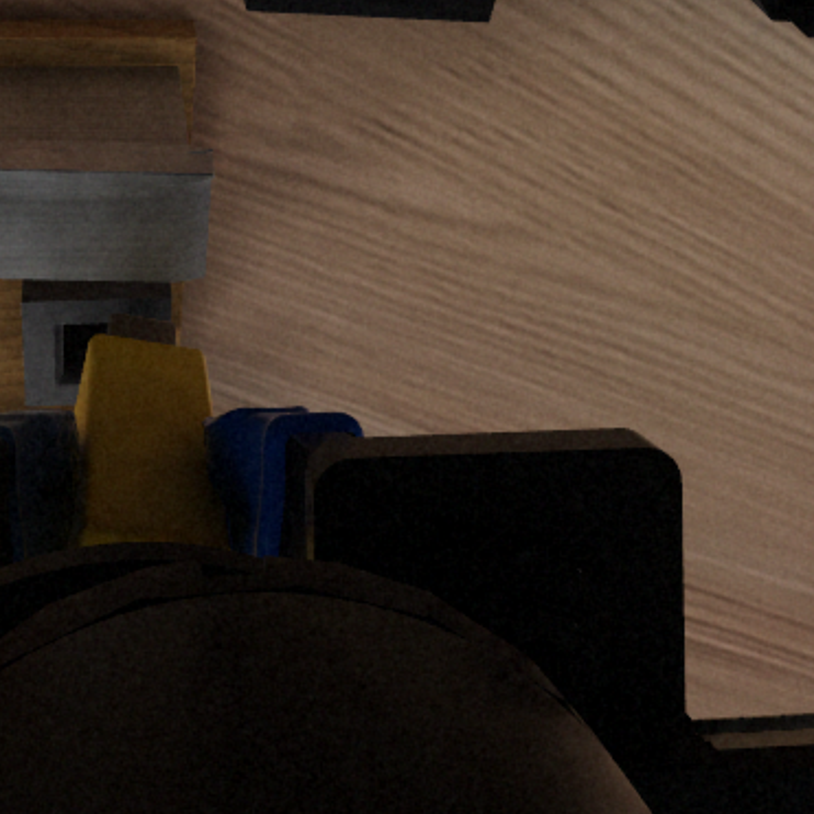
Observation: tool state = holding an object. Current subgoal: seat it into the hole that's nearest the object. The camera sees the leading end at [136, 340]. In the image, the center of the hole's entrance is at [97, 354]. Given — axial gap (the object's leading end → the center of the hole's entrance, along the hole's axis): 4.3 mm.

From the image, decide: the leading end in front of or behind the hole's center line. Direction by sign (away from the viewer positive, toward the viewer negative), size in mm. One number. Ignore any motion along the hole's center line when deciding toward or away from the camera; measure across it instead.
-7
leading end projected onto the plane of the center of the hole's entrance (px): [135, 323]

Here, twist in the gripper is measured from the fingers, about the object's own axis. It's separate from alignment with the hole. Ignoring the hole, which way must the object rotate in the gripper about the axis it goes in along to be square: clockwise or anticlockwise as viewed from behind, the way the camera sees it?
anticlockwise

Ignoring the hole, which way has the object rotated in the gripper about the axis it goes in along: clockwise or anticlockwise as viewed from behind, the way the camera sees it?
clockwise

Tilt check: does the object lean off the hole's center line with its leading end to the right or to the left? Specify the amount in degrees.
1 degree right

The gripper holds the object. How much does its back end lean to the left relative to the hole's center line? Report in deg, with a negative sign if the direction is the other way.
1

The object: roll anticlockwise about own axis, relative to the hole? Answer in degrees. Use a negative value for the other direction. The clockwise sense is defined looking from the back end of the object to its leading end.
-11
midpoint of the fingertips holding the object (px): [142, 472]
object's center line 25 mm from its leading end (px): [138, 410]

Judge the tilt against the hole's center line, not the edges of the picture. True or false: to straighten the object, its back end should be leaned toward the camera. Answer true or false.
false

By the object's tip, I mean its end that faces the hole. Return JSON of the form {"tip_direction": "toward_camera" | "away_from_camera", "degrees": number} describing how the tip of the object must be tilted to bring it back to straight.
{"tip_direction": "toward_camera", "degrees": 18}

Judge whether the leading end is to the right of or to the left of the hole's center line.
right

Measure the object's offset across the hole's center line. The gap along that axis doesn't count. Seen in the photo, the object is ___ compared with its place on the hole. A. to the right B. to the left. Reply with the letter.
A
